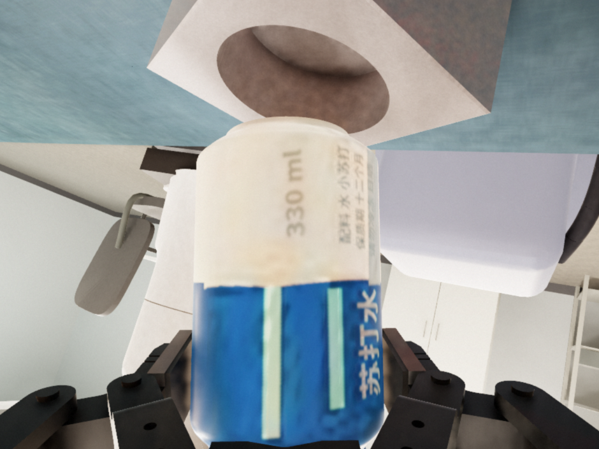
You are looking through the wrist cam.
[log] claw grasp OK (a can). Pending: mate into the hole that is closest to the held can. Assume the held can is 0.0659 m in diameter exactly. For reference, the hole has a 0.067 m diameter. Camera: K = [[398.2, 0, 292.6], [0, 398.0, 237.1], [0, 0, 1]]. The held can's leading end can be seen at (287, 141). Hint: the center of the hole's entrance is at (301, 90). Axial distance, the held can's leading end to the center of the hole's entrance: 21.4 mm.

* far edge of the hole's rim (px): (291, 127)
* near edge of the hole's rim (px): (318, 32)
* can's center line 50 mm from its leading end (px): (287, 275)
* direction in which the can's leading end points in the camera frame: [0.00, -0.99, 0.11]
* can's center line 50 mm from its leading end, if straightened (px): (250, 269)
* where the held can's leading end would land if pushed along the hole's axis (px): (302, 91)
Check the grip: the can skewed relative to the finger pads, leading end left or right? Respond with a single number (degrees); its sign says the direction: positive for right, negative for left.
+0.4
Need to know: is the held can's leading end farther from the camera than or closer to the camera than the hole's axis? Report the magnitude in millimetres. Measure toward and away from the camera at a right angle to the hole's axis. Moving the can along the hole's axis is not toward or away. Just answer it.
farther, 0.5 mm
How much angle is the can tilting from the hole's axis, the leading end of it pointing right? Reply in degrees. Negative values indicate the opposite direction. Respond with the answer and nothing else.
-15.6
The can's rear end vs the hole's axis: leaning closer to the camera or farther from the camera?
farther
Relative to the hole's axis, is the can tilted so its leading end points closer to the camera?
yes
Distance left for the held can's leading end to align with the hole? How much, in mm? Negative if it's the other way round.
+0.2
